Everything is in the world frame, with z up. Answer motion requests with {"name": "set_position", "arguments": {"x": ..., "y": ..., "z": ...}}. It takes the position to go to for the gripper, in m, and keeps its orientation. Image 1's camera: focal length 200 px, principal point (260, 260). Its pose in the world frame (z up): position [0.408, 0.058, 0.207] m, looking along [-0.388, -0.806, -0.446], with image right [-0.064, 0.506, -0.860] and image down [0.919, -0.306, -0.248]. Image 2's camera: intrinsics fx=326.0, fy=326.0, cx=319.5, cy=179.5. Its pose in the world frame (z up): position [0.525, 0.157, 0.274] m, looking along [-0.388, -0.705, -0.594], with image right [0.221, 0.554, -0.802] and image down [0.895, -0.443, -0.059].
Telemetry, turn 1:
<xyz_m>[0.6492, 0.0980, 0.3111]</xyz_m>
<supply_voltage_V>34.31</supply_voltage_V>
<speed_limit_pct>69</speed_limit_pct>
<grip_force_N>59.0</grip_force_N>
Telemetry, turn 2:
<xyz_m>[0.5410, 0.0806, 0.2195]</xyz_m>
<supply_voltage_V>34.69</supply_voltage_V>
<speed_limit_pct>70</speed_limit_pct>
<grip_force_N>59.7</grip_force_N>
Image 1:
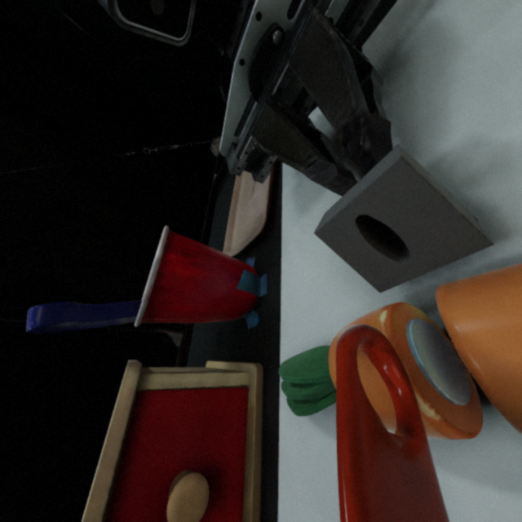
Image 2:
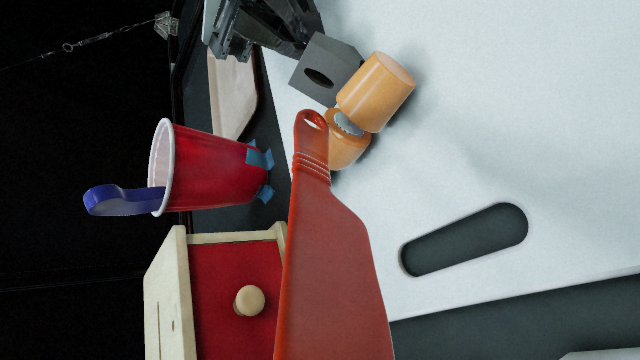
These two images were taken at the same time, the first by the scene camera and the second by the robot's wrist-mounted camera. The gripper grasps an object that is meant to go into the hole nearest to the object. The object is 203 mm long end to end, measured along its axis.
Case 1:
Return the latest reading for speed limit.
70%
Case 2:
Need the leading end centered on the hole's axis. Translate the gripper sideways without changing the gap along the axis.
{"name": "set_position", "arguments": {"x": 0.5359, "y": 0.0886, "z": 0.2246}}
